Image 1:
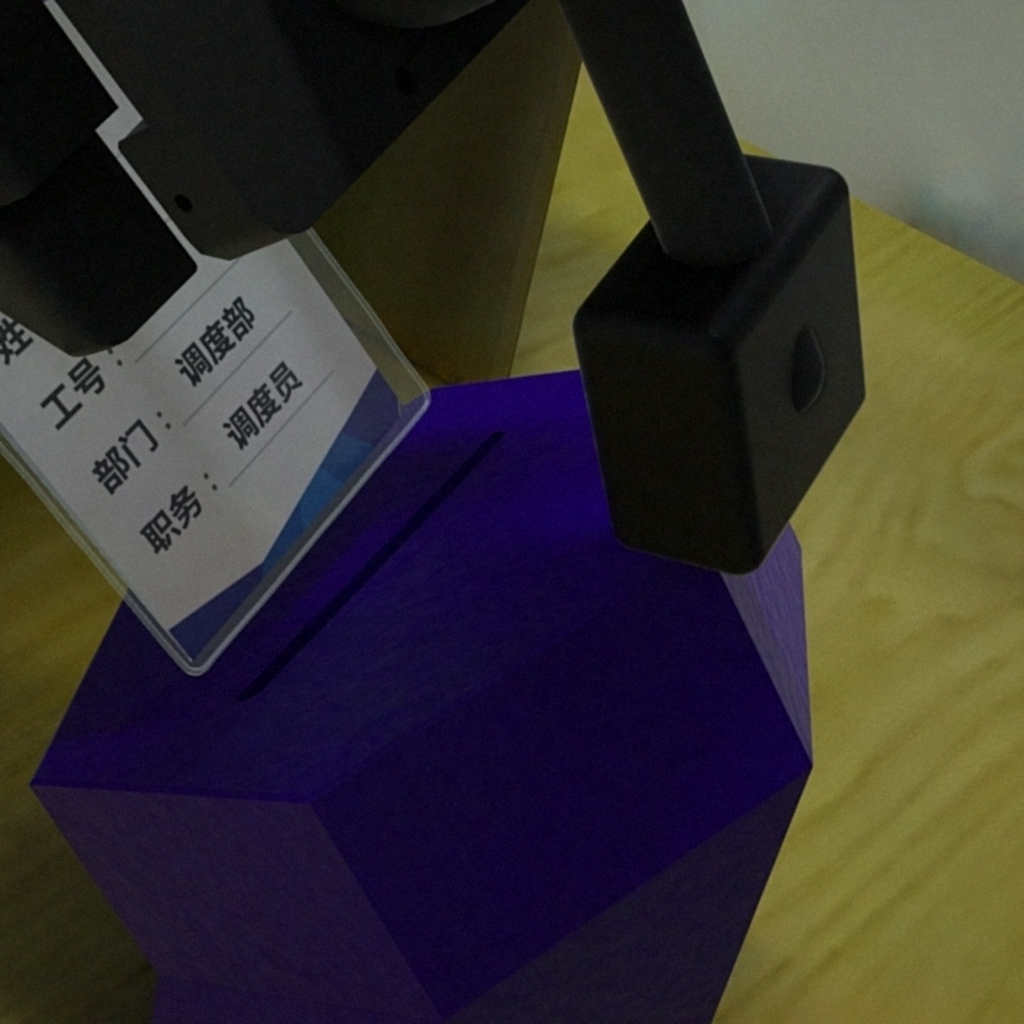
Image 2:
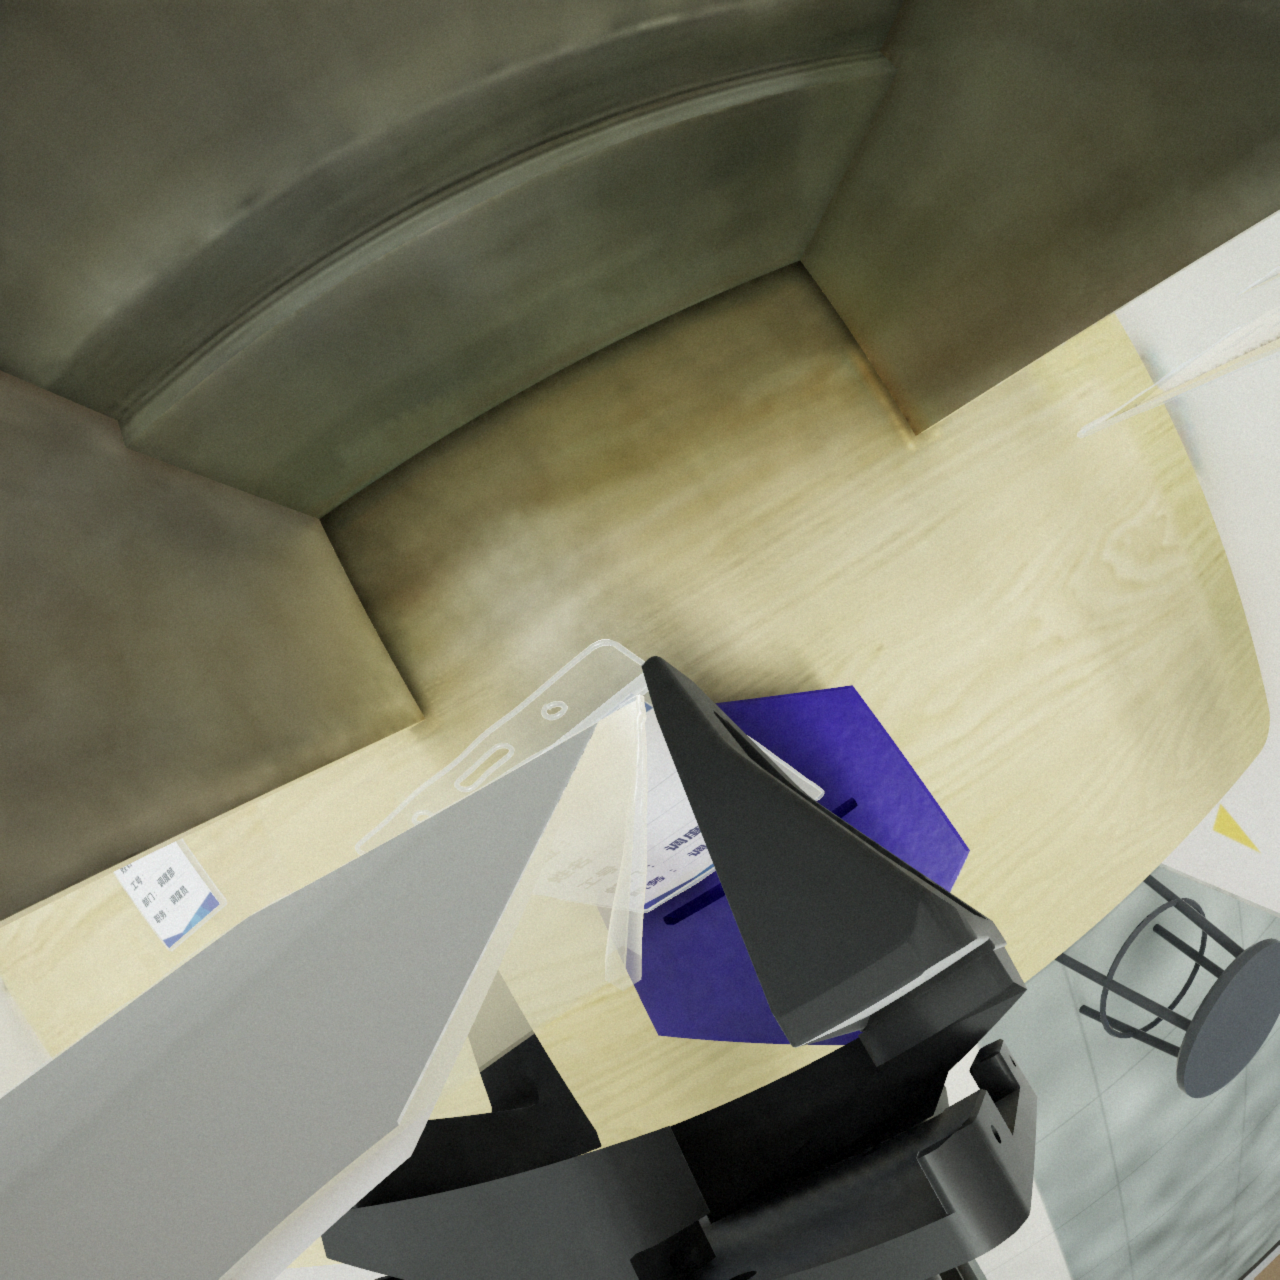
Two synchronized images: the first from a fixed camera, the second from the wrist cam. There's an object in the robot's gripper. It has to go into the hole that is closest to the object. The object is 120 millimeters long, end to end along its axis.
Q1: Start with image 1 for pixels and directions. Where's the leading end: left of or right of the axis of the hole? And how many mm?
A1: Left, 6.9 mm

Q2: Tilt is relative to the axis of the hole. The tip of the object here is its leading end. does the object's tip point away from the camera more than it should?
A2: no

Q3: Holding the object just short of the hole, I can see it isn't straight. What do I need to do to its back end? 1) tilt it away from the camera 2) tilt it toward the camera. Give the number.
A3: 2
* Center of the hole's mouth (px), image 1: (381, 557)
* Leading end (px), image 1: (323, 535)
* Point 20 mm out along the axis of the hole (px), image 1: (328, 462)
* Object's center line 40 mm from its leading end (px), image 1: (184, 352)
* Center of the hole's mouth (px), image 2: (758, 866)
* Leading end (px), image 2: (733, 858)
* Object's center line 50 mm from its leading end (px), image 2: (654, 831)
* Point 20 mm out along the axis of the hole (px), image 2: (741, 862)
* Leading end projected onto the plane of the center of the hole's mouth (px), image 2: (740, 860)
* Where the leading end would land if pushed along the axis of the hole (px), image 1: (345, 573)

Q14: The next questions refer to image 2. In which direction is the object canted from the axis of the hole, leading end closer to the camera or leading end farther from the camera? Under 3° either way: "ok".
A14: Closer

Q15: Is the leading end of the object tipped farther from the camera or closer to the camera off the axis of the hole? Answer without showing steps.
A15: Closer
